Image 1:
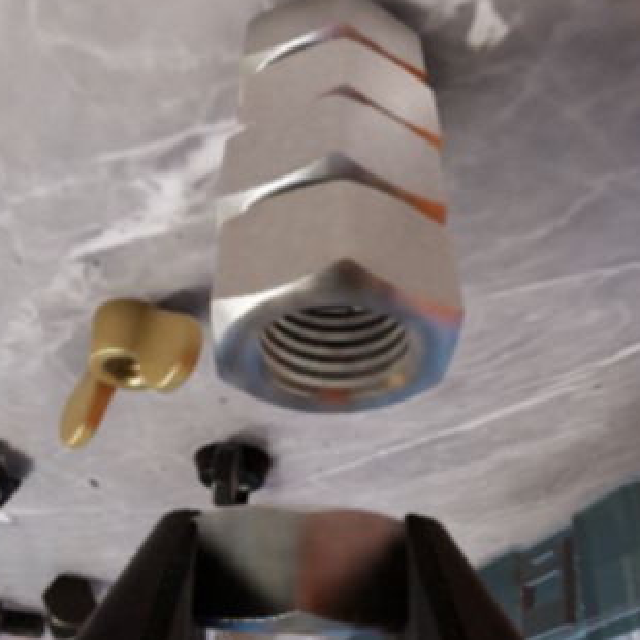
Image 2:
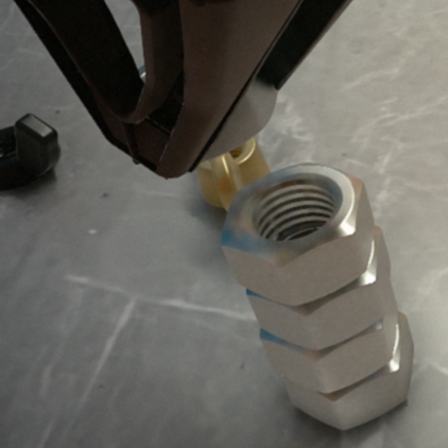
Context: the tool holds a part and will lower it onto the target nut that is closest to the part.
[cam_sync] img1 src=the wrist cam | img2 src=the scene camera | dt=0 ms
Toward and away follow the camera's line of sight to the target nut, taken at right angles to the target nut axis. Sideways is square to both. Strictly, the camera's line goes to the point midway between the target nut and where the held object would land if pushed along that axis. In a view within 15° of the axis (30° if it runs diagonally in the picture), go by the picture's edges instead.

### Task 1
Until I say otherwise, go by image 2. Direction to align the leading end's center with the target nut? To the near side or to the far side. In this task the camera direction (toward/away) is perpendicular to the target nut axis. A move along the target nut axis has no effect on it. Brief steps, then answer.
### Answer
Image 2: leading end at x=211, y=128, target nut at x=293, y=205
Image 1: leading end at x=301, y=524, target nut at x=332, y=359
Let g be the gap along the axis, d the offset away from image 2's camera, and s the offset to the right in image 2
s ≈ -8.5 mm
In image 2 it looks 17.3 mm out along the axis: 0.77 g + 0.64 d + 0.02 s = 17.3
In image 1 it looks -3.3 mm across the axis (right is positive): -0.66 d - 0.75 s = -3.3
Solving: g = 10.5 mm, d = 14.7 mm
Answer: Near side
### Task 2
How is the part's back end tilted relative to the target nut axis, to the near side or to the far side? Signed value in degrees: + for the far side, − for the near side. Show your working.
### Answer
If it were straight, the part would be seen about 56° from end-on
It's seen about 64° from end-on
Its back end leans 64 - 56 = 8° to the far side, so its leading end points to the near side
Answer: 8
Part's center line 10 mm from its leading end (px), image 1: x=299, y=615
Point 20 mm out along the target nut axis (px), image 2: x=262, y=114
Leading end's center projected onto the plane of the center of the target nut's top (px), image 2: x=228, y=172
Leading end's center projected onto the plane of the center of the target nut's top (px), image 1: x=303, y=439
